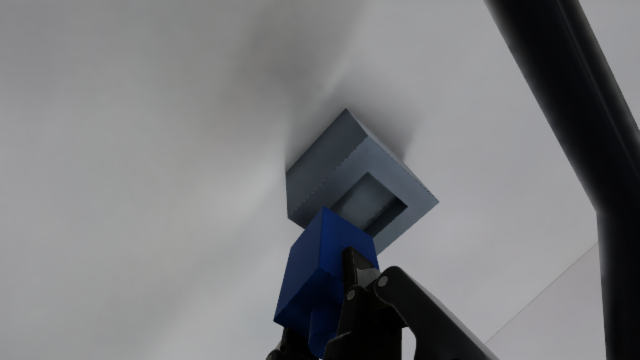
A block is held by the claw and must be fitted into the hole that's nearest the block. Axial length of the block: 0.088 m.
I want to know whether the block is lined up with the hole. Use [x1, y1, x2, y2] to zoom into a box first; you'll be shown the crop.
[160, 70, 450, 360]
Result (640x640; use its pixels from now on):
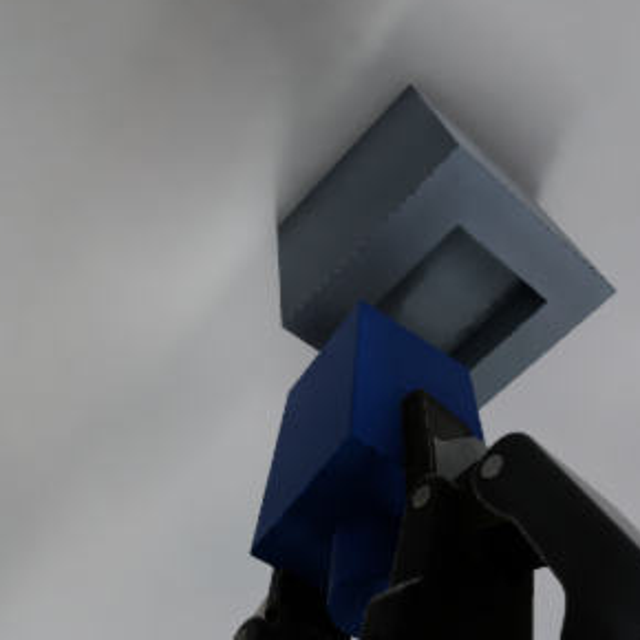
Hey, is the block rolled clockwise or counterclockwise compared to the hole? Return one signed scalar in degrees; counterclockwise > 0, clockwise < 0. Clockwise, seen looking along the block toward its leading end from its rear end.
+8
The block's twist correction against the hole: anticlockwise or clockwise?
The twist correction is clockwise.
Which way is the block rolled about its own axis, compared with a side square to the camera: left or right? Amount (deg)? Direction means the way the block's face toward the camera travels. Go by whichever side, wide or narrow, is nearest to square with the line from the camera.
34° right
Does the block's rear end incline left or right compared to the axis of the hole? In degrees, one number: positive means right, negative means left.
-7
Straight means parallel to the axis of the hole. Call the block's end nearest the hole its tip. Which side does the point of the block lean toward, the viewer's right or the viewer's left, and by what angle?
The viewer's right, 7°
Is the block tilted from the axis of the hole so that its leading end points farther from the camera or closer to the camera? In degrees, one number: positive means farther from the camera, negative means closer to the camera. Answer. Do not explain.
+9
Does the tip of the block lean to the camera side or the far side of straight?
It leans to the far side, by 9°.
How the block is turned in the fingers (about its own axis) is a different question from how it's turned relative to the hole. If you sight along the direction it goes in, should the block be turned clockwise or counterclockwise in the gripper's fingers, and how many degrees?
Clockwise, 8 degrees
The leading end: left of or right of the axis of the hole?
Left
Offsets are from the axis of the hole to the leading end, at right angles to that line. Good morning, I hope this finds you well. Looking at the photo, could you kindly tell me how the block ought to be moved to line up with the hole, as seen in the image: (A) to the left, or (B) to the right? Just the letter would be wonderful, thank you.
B
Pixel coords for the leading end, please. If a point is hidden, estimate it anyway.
(377, 380)
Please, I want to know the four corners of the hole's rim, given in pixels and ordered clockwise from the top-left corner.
(357, 321), (457, 223), (548, 301), (451, 387)
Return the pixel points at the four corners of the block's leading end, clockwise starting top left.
(360, 298), (469, 368), (392, 455), (287, 392)
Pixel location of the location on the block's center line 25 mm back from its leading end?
(376, 426)
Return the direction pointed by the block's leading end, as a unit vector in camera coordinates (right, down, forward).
[0.05, -0.36, 0.93]
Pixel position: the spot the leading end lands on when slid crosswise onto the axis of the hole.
(472, 350)
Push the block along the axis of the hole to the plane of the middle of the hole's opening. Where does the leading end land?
(367, 339)
